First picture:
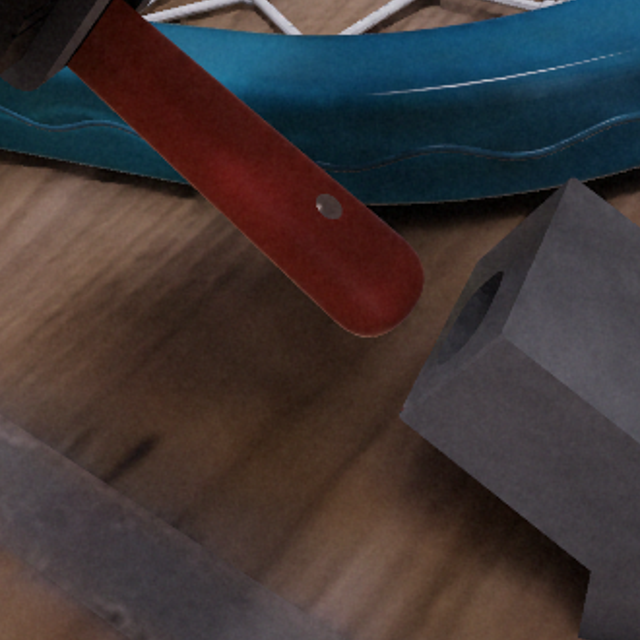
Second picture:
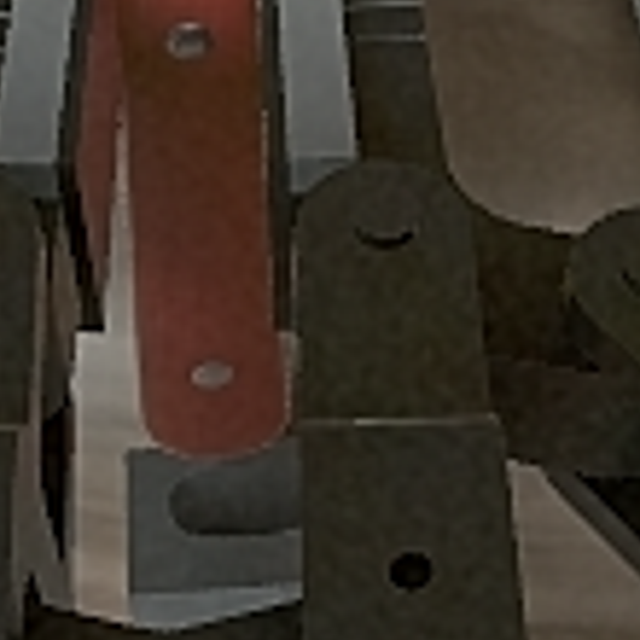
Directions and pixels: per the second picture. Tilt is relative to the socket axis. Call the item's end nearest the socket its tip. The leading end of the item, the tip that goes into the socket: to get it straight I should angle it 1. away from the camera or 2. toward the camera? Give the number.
2
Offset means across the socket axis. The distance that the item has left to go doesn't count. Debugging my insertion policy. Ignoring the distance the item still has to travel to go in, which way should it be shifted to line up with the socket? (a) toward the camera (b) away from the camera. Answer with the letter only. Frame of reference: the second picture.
a
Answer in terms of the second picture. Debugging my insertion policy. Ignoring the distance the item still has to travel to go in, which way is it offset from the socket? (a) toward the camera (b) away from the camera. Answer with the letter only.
b
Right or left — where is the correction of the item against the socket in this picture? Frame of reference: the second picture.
Right
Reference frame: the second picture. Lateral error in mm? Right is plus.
-2.6 mm
